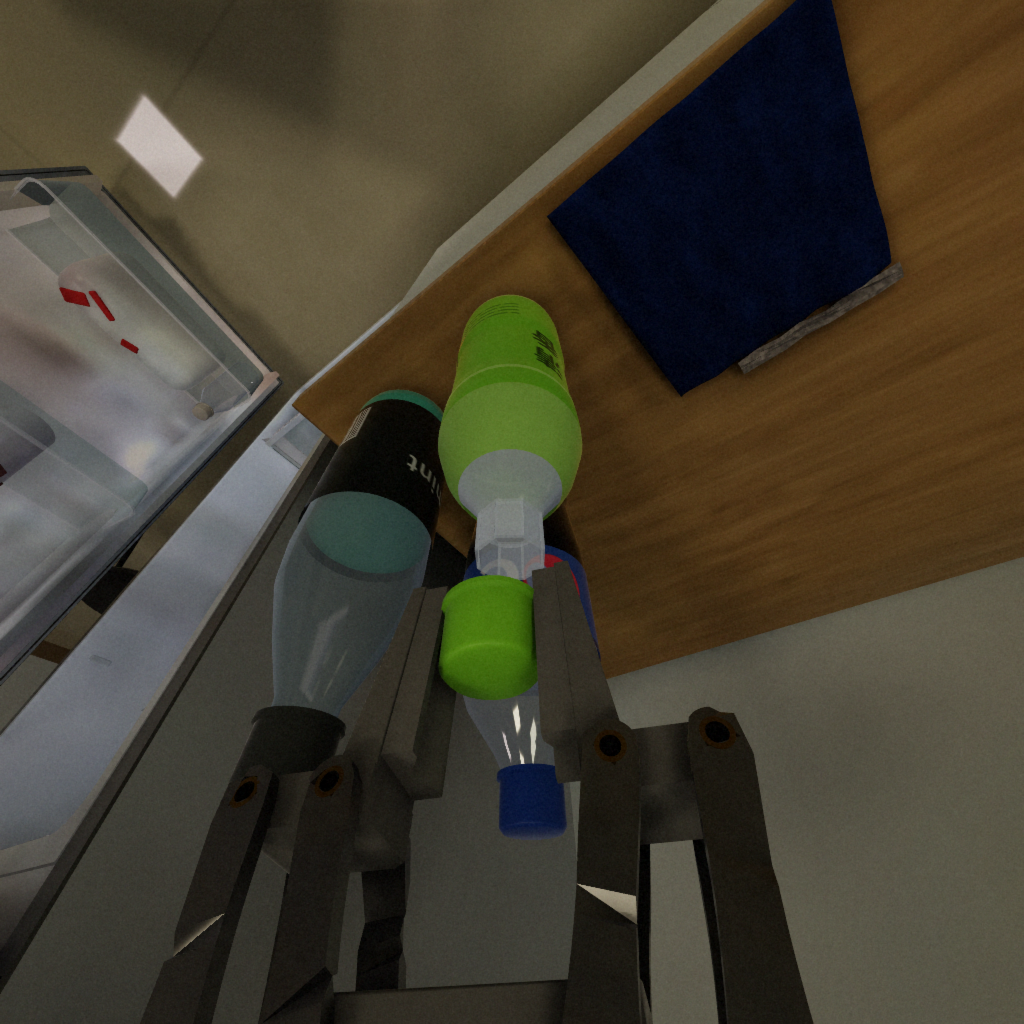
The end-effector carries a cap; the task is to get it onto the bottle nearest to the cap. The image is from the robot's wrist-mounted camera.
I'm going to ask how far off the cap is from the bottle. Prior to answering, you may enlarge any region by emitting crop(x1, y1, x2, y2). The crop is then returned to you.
crop(330, 470, 600, 740)
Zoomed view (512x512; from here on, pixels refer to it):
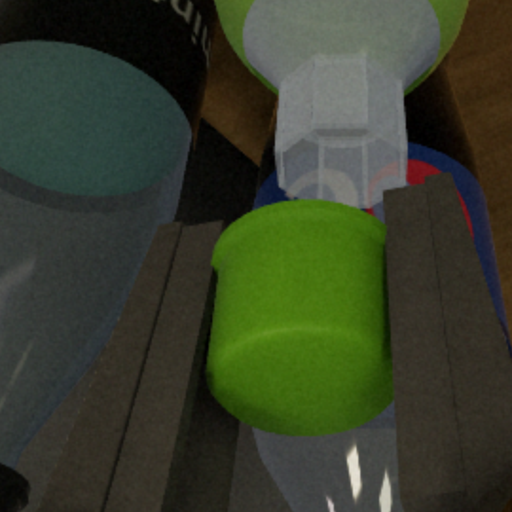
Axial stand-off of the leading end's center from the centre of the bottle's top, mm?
22.0 mm
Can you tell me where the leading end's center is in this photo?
[308, 266]
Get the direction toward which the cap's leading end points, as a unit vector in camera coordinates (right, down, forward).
[-0.02, -0.60, 0.80]
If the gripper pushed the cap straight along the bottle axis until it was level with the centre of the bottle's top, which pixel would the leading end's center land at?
[312, 169]
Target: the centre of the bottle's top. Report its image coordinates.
[341, 168]
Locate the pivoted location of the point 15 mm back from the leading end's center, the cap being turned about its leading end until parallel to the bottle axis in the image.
[305, 348]
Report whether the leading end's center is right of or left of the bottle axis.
Left
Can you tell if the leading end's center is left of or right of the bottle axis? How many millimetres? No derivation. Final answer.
5.7 mm left
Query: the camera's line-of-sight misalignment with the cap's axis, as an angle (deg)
50.7
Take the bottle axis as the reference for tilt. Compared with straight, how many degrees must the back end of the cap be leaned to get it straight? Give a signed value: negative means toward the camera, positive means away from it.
+5.0°
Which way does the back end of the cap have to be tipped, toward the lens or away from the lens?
Away from the lens
